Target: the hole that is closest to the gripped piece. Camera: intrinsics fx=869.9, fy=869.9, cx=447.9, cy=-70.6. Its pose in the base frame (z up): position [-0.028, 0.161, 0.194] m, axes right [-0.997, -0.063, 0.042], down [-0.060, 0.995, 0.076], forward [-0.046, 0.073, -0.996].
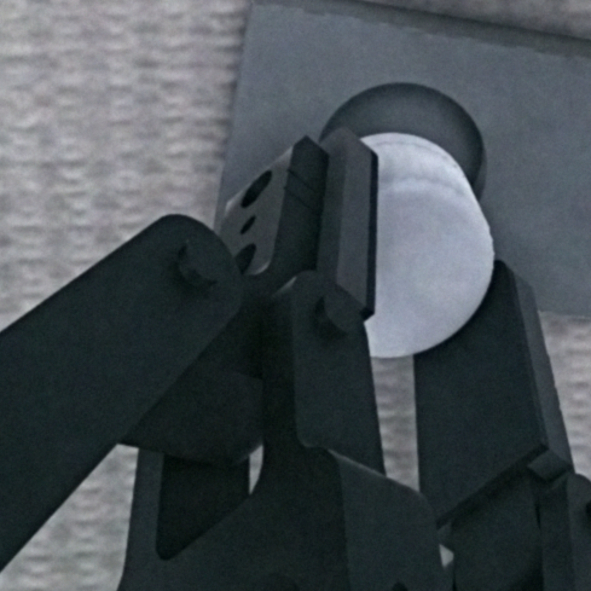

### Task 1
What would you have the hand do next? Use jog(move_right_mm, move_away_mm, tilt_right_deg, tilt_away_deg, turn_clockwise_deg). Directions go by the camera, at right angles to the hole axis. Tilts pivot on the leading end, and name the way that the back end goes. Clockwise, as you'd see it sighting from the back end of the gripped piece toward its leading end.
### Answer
jog(2.5, -2.1, -11, -6, 0)
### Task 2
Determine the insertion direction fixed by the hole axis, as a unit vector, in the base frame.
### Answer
[0.00, 0.00, -1.00]
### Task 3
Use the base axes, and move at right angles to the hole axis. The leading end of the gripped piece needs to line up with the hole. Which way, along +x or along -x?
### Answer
-x
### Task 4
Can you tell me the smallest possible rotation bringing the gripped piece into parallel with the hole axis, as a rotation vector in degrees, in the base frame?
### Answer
[6, 11, 0]
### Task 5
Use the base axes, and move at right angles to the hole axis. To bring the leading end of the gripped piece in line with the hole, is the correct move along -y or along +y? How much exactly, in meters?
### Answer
-y, 0.002 m
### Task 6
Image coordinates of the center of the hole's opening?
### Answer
[400, 168]
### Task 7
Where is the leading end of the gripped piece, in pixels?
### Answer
[384, 217]
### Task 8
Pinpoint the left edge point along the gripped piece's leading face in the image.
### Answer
[293, 221]
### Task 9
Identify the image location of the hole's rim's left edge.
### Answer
[313, 164]
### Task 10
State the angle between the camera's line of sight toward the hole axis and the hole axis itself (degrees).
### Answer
20 degrees
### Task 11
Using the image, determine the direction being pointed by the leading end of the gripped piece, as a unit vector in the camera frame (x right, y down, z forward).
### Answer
[-0.22, -0.18, 0.96]
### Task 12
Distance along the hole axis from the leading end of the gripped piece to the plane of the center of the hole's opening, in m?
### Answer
0.019 m
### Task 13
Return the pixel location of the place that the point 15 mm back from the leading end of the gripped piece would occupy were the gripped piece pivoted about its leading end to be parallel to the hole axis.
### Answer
[381, 254]
